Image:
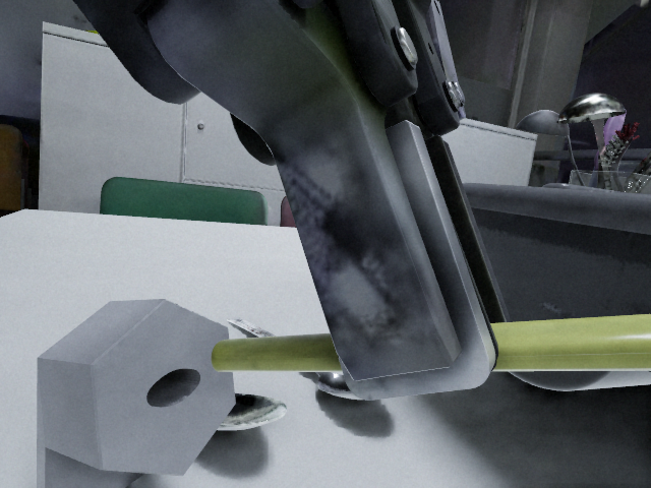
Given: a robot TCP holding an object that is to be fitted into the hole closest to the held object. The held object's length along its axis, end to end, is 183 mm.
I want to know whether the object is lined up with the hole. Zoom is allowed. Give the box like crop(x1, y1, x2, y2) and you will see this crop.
crop(100, 200, 370, 470)
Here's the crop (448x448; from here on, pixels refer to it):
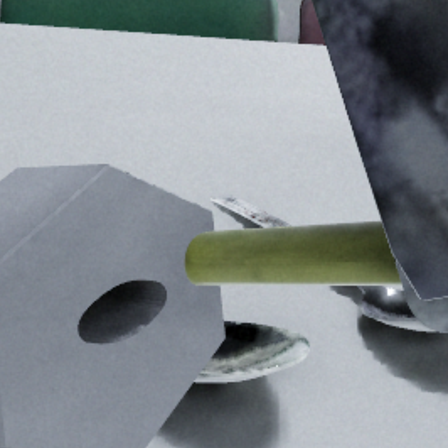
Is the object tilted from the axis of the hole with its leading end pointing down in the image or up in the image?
Down
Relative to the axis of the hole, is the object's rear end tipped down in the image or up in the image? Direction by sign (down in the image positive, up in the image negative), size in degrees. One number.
-5
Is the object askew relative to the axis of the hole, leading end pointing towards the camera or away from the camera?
Towards
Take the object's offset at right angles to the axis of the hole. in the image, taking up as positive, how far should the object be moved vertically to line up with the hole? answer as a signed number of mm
-8 mm
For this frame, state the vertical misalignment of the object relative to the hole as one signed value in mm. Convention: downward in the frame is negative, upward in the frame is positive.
+8 mm
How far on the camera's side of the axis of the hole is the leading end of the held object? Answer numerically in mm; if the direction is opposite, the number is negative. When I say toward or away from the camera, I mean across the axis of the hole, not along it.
4
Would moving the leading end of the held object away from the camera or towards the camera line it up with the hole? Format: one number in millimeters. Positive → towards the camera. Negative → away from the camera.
-4
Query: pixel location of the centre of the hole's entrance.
(125, 310)
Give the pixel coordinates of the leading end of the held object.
(204, 257)
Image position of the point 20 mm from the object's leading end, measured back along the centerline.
(326, 253)
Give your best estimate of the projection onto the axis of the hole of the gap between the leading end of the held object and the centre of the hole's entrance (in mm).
20 mm
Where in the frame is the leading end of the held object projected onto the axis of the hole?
(216, 325)
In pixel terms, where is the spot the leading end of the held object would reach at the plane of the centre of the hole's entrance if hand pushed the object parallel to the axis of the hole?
(114, 250)
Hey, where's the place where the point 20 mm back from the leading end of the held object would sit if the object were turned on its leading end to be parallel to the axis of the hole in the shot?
(319, 266)
